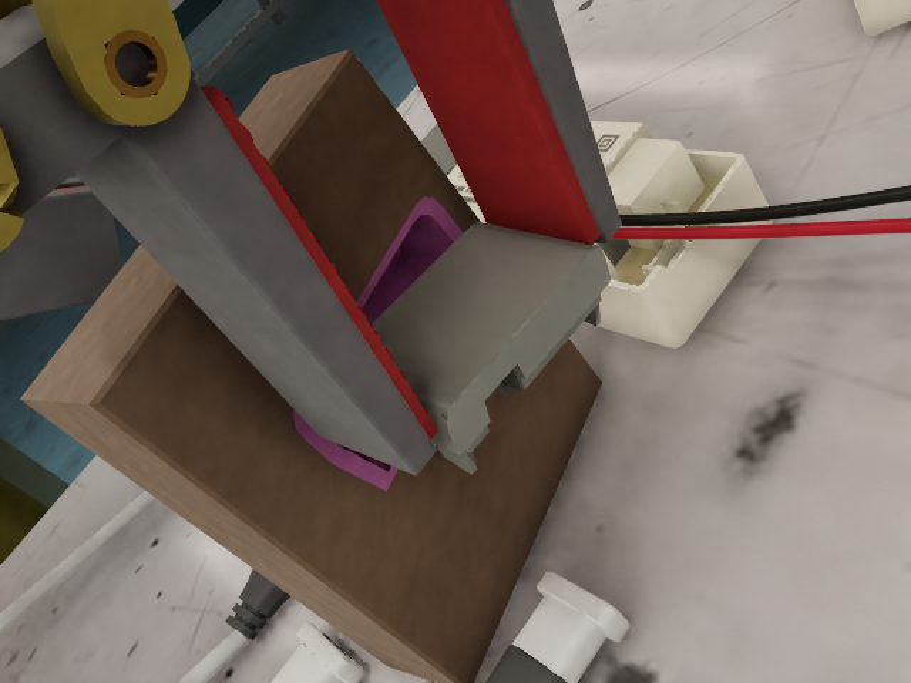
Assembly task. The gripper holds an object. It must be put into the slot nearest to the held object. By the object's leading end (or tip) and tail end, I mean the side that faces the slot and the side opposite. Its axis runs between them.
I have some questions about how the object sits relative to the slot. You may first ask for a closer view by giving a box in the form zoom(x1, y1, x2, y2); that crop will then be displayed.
zoom(100, 50, 650, 600)
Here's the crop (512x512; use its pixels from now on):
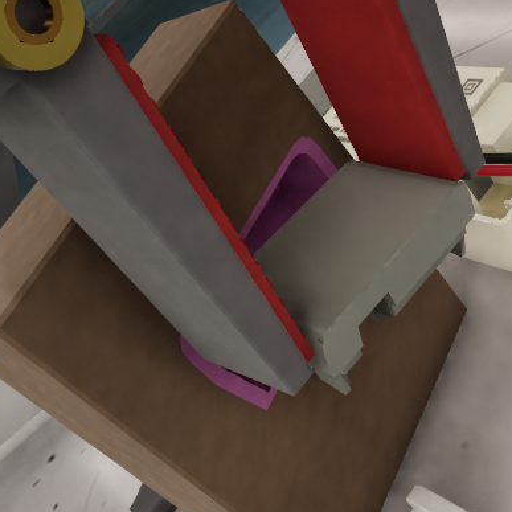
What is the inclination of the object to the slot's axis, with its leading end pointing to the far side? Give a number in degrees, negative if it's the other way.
-2
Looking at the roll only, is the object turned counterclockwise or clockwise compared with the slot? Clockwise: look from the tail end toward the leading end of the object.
Clockwise
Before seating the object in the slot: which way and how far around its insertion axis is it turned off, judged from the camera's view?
clockwise 10°
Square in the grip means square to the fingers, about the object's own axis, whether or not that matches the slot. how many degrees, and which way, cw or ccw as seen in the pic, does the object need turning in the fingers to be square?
3° ccw
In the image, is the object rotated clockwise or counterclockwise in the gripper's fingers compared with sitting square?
clockwise
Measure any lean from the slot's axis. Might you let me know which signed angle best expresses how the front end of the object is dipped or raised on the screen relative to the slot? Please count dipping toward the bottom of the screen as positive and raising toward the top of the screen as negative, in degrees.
-15°
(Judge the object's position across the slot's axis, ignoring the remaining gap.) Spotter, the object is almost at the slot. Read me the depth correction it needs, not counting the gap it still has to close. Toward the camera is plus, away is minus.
-1.4 mm
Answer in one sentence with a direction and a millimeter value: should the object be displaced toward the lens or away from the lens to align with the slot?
It should be displaced 1.4 mm away from the lens.
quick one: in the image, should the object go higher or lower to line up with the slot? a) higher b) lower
b
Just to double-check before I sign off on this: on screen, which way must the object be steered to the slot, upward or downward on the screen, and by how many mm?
Downward, 2.6 mm
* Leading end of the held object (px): [302, 256]
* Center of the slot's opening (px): [282, 271]
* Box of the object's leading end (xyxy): [217, 160, 373, 355]
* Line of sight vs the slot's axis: 44 degrees
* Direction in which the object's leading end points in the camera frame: [-0.73, -0.24, 0.64]
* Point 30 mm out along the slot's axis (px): [410, 268]
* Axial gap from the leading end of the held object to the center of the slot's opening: 6.7 mm
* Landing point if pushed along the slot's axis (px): [276, 257]
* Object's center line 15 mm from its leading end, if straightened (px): [365, 254]
